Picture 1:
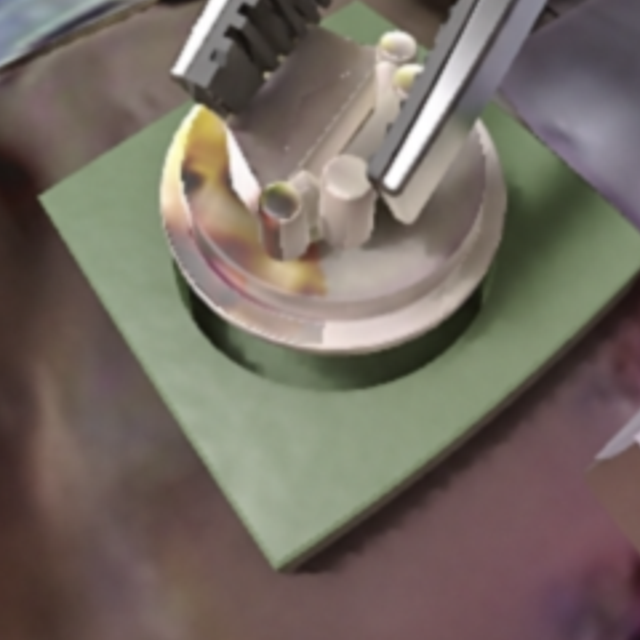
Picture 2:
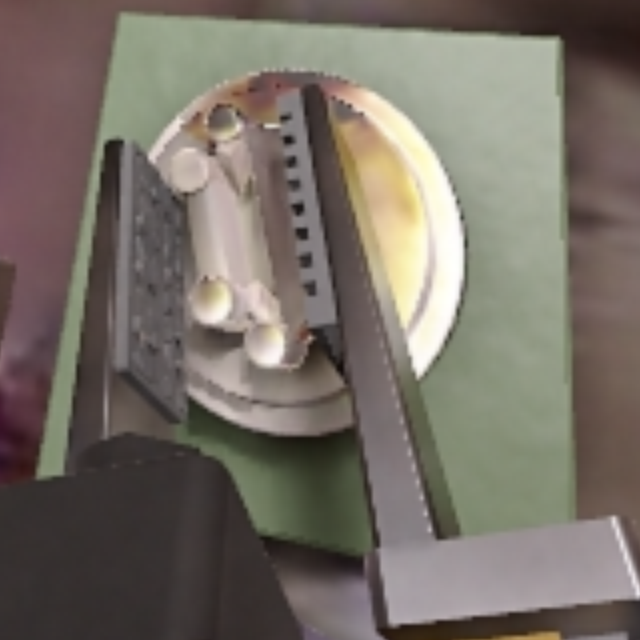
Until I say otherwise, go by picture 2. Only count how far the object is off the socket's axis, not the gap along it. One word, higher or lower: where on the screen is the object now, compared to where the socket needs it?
lower

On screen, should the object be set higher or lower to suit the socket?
higher

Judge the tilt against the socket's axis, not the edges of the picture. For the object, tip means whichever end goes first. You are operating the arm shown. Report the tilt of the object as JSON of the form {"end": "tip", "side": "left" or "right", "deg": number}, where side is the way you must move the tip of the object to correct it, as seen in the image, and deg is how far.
{"end": "tip", "side": "left", "deg": 5}
